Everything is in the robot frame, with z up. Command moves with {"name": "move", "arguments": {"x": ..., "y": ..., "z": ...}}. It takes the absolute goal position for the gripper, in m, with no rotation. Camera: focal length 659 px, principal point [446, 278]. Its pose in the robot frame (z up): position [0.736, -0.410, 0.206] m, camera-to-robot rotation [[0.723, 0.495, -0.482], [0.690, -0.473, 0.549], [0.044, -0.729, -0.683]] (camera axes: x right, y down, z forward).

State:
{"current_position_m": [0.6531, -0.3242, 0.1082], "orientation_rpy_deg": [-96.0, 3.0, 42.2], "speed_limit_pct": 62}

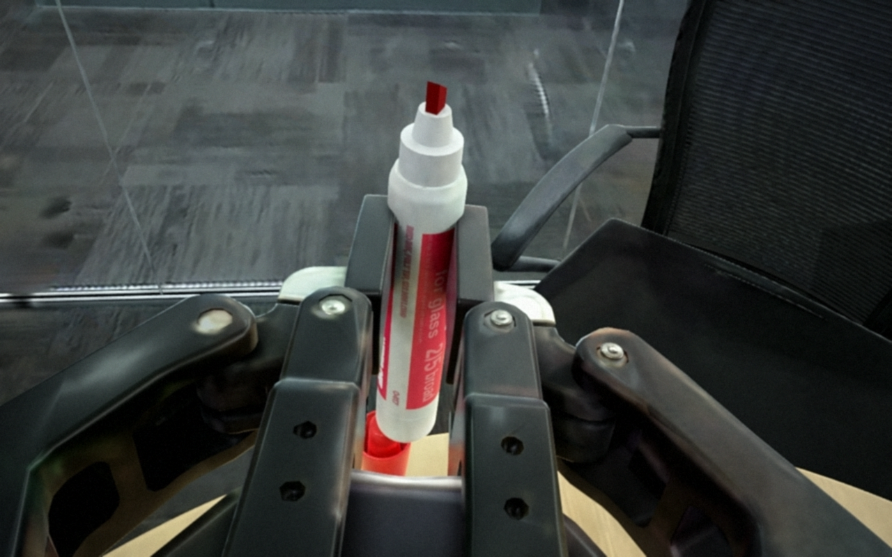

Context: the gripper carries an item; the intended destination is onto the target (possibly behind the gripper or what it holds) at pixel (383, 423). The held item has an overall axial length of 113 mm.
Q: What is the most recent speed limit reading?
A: 62%
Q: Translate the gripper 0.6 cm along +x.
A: {"name": "move", "arguments": {"x": 0.6591, "y": -0.3242, "z": 0.1082}}
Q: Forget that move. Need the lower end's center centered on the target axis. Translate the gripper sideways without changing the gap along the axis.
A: {"name": "move", "arguments": {"x": 0.6467, "y": -0.3278, "z": 0.1082}}
